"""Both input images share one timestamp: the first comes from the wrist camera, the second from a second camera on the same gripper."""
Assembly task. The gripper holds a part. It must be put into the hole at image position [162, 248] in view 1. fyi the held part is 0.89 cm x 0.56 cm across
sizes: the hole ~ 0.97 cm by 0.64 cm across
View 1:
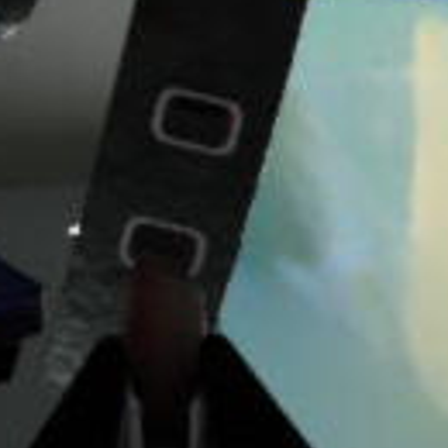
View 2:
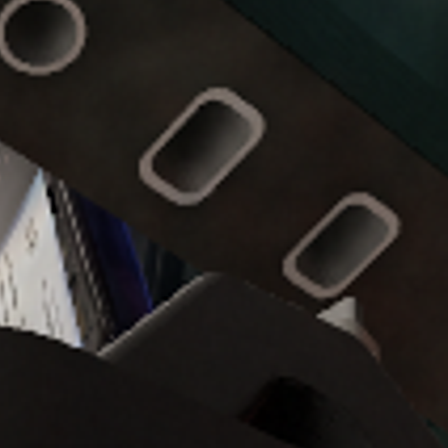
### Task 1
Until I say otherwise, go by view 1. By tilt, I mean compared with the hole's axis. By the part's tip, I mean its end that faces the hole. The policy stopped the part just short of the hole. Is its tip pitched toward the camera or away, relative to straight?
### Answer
Its tip is pitched toward the camera.
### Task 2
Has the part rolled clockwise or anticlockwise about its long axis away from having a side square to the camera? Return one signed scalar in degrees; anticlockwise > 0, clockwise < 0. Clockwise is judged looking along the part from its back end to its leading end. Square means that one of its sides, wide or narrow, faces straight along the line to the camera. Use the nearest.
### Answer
-24.5
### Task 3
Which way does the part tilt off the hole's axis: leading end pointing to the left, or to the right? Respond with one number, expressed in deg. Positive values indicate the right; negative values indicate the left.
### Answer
-8.1
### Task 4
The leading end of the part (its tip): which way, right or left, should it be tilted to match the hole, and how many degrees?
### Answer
Right, 8.1°
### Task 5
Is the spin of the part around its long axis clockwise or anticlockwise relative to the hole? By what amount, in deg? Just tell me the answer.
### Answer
Clockwise, 9.7°
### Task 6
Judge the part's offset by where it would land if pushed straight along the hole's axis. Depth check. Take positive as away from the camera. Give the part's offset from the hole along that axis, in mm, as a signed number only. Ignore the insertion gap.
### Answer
-7.7
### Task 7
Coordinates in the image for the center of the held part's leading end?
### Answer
x=161, y=258
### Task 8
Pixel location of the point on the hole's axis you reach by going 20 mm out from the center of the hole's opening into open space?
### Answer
x=150, y=305
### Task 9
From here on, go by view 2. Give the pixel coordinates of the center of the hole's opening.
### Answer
x=201, y=147
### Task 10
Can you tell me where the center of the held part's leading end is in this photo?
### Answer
x=326, y=318
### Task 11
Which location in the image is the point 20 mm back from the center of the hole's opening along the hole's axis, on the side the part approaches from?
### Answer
x=254, y=263
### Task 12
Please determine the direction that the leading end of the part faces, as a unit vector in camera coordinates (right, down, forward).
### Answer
[0.01, -0.58, 0.82]
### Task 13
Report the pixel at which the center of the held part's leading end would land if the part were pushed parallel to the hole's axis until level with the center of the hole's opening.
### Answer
x=261, y=186
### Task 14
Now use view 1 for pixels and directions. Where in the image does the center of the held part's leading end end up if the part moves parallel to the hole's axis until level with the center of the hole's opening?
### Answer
x=174, y=199
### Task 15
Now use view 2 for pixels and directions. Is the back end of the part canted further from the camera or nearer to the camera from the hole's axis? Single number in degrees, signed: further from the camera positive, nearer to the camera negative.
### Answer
-9.7
